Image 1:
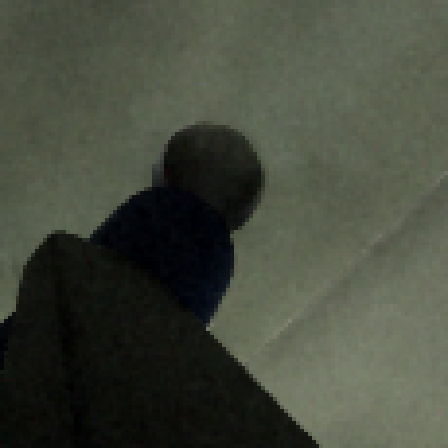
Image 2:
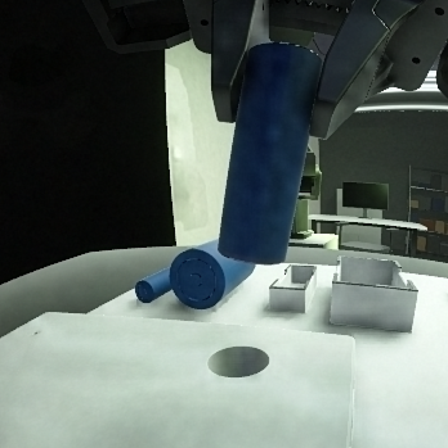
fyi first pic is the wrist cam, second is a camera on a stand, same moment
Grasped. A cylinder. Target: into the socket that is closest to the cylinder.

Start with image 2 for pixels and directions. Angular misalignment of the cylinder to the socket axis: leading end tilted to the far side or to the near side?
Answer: far side

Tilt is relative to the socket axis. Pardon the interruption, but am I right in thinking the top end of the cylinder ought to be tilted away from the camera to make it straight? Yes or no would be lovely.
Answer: Yes

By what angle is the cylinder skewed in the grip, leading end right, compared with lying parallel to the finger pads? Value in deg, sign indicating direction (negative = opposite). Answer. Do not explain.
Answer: 2

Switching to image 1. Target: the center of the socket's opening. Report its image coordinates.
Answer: (207, 179)

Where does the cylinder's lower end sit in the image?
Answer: (169, 251)

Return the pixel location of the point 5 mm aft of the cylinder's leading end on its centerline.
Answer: (158, 267)

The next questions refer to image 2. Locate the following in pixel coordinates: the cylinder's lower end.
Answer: (251, 255)

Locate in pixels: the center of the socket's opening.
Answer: (238, 360)

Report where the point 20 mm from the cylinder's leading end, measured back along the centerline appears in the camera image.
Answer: (265, 171)

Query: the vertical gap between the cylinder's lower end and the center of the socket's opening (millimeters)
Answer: 28

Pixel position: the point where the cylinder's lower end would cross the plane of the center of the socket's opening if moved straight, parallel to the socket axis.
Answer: (255, 359)

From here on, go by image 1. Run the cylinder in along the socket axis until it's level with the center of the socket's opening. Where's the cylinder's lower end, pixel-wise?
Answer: (190, 207)

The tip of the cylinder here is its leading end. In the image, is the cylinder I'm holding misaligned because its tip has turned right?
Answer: Yes

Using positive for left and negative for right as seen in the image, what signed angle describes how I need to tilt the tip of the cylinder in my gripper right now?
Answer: 9°
